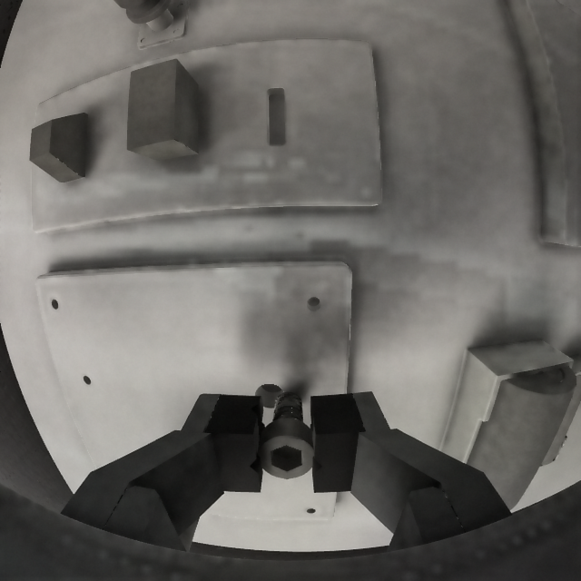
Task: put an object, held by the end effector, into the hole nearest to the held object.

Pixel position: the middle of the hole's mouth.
(270, 396)

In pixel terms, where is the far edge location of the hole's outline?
(268, 407)

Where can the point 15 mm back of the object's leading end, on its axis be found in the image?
(287, 428)

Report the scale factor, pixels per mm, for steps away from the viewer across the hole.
2.7

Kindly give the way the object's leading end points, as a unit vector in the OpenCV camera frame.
[0.01, -0.09, 1.00]

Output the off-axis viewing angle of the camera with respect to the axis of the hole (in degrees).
34

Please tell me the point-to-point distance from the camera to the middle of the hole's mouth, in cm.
9.3 cm

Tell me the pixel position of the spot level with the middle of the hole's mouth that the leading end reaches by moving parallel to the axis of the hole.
(288, 401)

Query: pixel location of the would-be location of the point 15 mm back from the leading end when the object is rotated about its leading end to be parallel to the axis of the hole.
(286, 434)

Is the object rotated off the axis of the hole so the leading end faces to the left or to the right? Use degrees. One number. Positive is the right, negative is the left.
0

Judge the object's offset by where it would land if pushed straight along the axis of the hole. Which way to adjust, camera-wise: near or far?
Near.

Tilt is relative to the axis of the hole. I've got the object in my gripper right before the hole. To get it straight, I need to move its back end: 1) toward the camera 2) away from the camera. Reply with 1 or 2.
2

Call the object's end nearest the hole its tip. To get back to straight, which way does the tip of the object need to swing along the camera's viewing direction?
Toward the camera

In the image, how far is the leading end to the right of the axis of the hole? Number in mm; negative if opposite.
5.8

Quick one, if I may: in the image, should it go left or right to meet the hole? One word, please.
left
